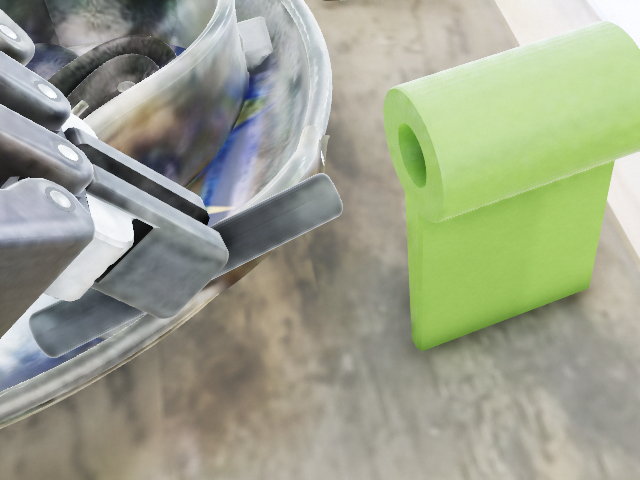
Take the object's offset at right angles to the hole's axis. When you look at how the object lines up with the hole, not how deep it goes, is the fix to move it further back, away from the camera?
No
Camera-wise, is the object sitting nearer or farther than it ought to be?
farther
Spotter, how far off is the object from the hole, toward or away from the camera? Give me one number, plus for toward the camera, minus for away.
-1.9 mm
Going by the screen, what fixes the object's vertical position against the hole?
Bring it higher
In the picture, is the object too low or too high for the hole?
It's too low in the picture.
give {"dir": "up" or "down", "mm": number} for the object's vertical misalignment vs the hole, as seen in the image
{"dir": "down", "mm": 2.0}
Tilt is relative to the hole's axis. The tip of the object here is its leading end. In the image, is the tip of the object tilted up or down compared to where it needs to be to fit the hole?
up
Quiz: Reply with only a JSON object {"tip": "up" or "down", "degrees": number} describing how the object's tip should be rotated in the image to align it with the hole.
{"tip": "down", "degrees": 8}
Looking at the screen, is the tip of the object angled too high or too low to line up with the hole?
Too high
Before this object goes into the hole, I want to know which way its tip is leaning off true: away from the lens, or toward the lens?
Toward the lens
